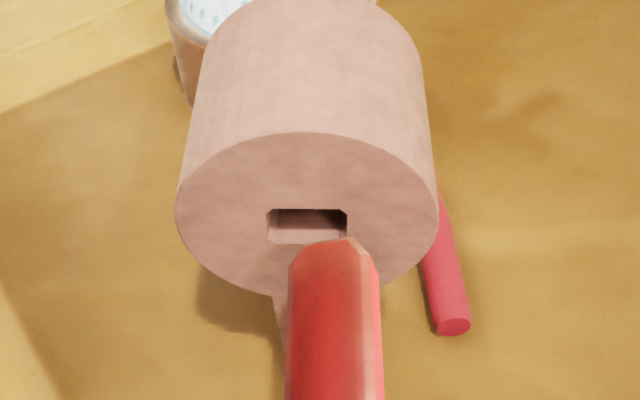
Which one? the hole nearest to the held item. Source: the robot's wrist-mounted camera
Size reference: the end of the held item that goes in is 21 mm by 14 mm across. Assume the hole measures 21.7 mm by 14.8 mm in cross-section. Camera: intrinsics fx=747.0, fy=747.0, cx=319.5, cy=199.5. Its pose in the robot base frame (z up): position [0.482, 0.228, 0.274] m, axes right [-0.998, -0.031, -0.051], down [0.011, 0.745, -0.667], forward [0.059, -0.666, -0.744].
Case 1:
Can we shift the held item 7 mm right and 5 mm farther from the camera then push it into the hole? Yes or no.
No. That move goes the wrong way. Swing the held item's rear end 5.6° closer to the camera, pivoting on its leading end. Twist it 15.3° clockwise, as seen from its rear end. Move the held item 7 mm left and 5 mm farther from the camera. Then slide it straight in.
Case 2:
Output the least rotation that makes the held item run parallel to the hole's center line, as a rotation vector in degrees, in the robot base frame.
[6, 0, 0]
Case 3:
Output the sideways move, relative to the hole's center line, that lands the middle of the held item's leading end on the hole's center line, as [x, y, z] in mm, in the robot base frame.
[7.6, 0.1, -4.9]
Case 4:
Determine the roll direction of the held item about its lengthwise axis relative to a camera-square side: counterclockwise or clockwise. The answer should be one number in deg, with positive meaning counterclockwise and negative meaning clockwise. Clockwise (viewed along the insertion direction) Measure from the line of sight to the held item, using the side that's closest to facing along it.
14.8
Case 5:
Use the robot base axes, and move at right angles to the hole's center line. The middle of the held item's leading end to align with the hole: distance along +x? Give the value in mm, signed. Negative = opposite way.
8
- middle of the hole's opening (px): (306, 226)
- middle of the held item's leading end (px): (333, 250)
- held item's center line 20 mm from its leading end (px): (333, 320)
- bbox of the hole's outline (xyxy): [265, 208, 347, 244]
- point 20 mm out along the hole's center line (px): (304, 287)
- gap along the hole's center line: 12 mm
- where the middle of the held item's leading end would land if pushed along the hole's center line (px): (333, 214)
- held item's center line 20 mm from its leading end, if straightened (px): (333, 316)
